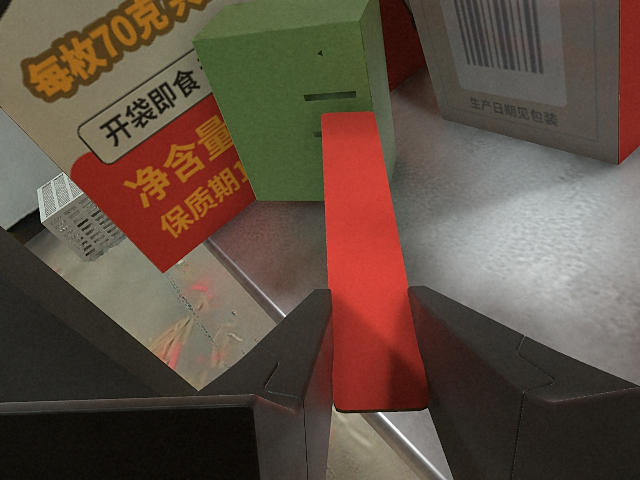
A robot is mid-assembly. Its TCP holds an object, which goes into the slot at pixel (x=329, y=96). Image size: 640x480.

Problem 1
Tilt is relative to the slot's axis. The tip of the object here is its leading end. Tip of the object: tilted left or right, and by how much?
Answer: Left by 14.2°
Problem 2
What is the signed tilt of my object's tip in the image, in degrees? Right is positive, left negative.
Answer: -14.2°
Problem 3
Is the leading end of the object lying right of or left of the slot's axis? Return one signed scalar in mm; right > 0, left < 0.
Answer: 8
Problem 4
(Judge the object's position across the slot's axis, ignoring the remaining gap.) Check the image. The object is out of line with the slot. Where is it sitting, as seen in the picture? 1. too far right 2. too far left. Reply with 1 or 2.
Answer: 1
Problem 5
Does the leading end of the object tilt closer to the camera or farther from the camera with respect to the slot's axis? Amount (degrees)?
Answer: 6.1 deg farther
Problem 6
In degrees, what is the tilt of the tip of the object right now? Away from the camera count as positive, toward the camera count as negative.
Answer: +6.1°
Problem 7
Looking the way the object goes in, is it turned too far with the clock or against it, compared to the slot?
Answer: With it
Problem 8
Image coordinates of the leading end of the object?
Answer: (347, 114)
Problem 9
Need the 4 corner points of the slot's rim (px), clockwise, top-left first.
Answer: (303, 94), (355, 90), (356, 97), (305, 101)
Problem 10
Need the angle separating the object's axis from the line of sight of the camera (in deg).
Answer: 31.9
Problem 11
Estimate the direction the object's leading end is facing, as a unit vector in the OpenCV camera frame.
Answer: [-0.02, -0.73, 0.68]
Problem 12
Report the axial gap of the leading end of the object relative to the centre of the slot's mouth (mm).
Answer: 8
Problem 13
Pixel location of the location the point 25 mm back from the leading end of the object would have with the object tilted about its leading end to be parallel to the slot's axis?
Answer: (331, 157)
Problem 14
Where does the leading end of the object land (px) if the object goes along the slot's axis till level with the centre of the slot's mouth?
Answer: (351, 102)
